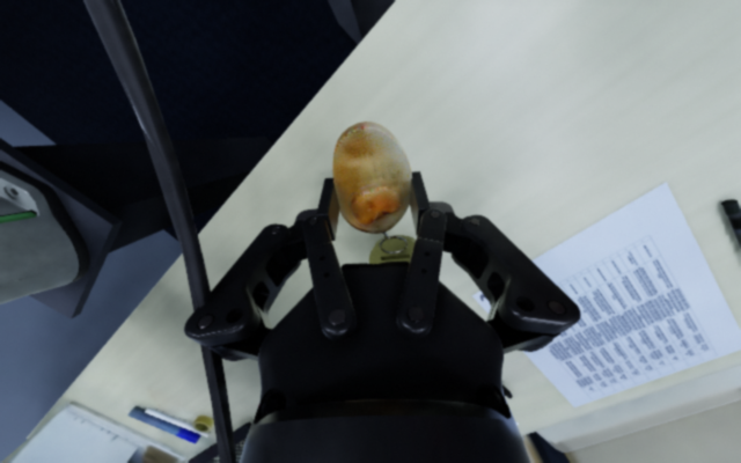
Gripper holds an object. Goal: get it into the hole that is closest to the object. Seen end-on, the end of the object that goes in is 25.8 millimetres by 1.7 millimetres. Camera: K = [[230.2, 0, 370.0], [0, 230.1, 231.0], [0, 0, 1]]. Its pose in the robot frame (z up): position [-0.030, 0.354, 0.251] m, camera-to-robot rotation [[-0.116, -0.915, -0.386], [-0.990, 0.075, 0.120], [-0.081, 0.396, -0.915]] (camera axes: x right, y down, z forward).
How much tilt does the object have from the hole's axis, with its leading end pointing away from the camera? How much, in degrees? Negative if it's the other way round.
0
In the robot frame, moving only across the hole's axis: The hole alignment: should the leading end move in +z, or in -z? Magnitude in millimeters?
2.1 mm +z
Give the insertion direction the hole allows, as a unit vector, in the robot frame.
[-0.88, -0.03, -0.48]
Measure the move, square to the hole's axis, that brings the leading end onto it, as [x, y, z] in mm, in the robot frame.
[-1.1, -0.1, 2.1]
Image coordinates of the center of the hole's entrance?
x=395, y=257
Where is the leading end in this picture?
x=394, y=253
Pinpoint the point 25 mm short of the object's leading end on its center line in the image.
x=392, y=237
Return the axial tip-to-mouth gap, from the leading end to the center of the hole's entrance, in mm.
3.9
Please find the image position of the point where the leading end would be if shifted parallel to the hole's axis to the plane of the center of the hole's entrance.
x=394, y=255
